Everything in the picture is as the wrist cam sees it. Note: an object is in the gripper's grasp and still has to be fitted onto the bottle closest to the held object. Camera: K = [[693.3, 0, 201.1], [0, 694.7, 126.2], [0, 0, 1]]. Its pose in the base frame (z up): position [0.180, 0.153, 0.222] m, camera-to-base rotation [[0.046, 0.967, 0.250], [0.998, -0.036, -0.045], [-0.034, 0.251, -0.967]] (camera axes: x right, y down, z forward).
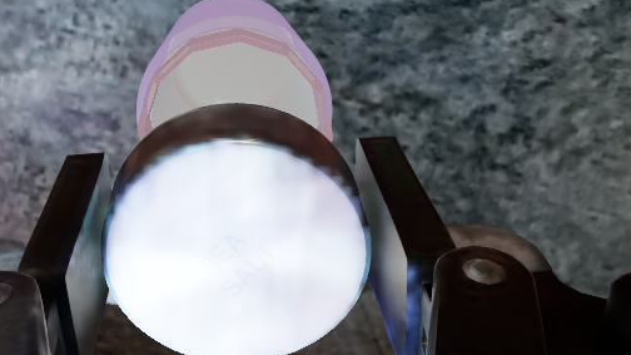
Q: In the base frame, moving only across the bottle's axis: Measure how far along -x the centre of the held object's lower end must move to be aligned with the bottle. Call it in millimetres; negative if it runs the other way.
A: 11.4
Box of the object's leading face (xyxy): [111, 102, 358, 313]

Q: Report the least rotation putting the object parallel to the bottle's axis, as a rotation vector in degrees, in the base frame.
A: [0, -10, 0]
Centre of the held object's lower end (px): (234, 215)
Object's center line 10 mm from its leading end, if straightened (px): (234, 238)

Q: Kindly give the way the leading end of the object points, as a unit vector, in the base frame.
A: [-0.18, 0.01, -0.98]
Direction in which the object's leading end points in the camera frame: [0.03, -0.42, 0.91]
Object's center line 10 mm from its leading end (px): (234, 247)
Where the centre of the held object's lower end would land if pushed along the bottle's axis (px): (233, 187)
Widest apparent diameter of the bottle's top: 193 px
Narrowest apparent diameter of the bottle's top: 185 px
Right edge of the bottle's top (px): (332, 129)

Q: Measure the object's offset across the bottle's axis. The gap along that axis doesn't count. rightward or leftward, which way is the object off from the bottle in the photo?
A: leftward

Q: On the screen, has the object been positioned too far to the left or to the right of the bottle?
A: It has been positioned too far to the left.

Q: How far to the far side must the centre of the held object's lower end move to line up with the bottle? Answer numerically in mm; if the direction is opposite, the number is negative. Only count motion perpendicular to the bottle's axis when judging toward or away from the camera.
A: -11.4

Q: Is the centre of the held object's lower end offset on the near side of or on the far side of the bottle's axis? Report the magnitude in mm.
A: Far side, 11.4 mm
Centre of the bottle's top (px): (234, 133)

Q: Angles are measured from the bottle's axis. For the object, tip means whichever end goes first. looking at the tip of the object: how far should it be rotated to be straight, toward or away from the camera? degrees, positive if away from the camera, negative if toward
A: +10°
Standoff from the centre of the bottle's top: 15.0 mm

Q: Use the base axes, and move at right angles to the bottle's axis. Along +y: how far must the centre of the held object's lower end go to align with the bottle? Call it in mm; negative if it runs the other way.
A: 0.7
